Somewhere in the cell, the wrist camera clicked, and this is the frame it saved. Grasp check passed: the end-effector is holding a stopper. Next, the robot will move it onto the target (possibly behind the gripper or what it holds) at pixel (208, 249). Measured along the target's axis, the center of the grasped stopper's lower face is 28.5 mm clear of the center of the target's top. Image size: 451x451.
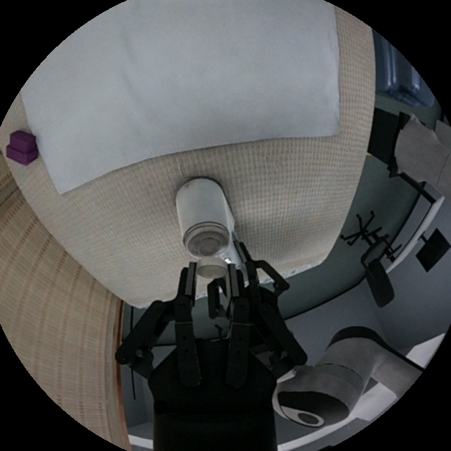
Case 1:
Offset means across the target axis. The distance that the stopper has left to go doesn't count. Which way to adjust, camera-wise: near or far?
Far.
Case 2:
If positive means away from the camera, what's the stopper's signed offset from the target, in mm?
-11.3 mm
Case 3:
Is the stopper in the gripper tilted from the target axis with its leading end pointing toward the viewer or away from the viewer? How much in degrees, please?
toward, 5°
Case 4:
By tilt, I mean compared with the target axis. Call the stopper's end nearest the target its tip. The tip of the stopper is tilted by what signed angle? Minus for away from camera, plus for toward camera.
+5°
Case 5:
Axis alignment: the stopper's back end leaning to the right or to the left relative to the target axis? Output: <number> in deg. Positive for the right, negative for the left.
-10
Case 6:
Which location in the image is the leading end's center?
(211, 264)
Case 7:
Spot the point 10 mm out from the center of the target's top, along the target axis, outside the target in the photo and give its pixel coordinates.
(209, 256)
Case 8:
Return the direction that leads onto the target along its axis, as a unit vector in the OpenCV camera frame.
[-0.20, -0.67, 0.72]
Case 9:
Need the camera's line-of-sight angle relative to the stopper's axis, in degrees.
61°
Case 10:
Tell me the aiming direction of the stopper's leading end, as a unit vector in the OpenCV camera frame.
[-0.03, -0.74, 0.67]
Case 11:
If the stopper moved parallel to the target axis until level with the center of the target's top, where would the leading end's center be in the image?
(208, 243)
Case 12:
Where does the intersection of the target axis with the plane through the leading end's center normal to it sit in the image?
(212, 271)
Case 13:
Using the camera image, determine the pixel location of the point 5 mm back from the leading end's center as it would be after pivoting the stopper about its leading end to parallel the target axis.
(212, 269)
